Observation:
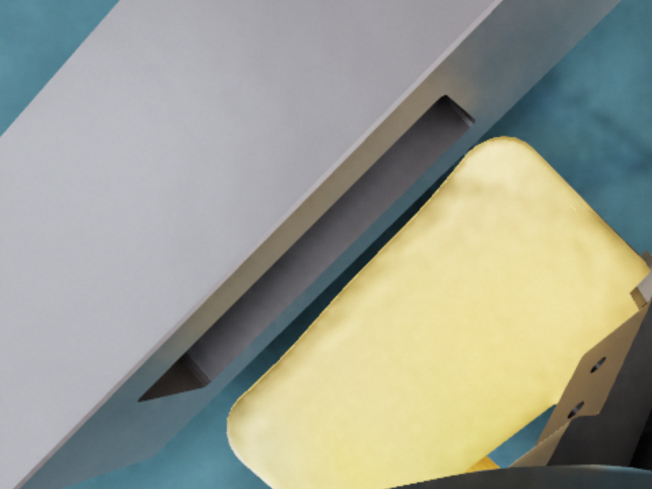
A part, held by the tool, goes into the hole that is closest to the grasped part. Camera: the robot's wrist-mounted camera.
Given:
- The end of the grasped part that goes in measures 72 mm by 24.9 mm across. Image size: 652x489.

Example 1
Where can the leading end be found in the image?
x=356, y=272

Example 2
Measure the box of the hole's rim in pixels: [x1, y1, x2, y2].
[134, 93, 477, 403]

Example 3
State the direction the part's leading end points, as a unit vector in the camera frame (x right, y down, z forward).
[-0.72, -0.67, -0.17]

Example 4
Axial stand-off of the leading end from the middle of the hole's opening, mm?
7.3 mm

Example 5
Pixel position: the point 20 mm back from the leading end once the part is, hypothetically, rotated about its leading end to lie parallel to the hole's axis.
x=432, y=358

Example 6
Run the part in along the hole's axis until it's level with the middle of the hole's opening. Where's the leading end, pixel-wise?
x=328, y=241

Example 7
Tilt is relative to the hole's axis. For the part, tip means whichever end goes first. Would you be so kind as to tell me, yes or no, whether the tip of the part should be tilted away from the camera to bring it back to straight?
Yes

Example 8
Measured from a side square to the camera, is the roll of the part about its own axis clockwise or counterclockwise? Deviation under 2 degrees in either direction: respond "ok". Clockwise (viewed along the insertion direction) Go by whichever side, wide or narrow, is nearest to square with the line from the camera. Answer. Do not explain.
counterclockwise

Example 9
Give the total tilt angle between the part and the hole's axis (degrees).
12
